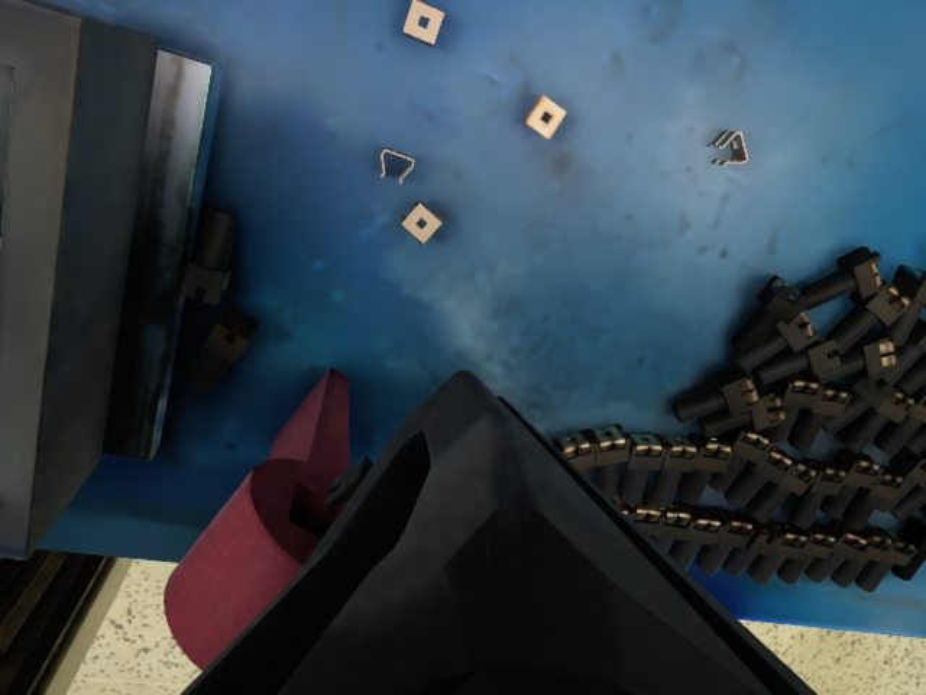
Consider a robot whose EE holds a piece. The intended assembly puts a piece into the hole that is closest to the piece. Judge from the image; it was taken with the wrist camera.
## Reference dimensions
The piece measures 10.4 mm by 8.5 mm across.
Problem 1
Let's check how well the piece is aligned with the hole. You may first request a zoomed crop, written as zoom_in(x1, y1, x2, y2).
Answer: zoom_in(260, 460, 440, 640)
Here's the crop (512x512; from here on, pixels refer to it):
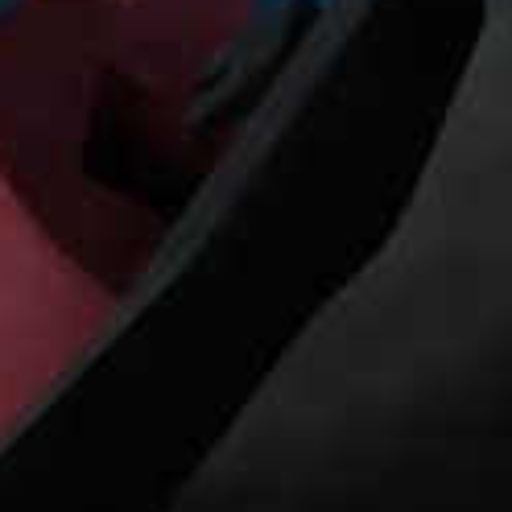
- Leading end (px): (255, 155)
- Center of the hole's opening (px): (184, 166)
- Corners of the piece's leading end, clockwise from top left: (206, 60), (327, 171), (307, 255), (176, 138)
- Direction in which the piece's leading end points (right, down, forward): [-0.74, 0.64, 0.22]
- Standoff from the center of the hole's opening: 5.2 mm
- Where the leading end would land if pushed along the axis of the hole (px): (203, 216)

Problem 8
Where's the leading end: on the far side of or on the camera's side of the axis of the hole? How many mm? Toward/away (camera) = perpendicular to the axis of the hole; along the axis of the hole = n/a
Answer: Camera's side, 2.9 mm

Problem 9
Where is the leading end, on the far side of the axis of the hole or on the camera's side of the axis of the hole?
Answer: Camera's side

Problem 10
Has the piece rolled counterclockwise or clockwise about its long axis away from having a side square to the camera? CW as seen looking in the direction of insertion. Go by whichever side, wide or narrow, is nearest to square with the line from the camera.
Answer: Counterclockwise

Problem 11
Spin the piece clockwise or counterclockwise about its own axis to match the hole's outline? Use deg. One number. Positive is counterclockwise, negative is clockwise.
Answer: 7.5

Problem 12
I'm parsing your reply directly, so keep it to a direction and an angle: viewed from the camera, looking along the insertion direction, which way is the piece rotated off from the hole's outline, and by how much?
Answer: clockwise 7.5°

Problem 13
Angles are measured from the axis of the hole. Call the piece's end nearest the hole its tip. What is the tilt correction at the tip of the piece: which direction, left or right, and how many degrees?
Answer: Right, 9.2°

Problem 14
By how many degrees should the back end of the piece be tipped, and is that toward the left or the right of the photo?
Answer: 9.2°, toward the left.
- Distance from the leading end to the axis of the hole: 4.1 mm
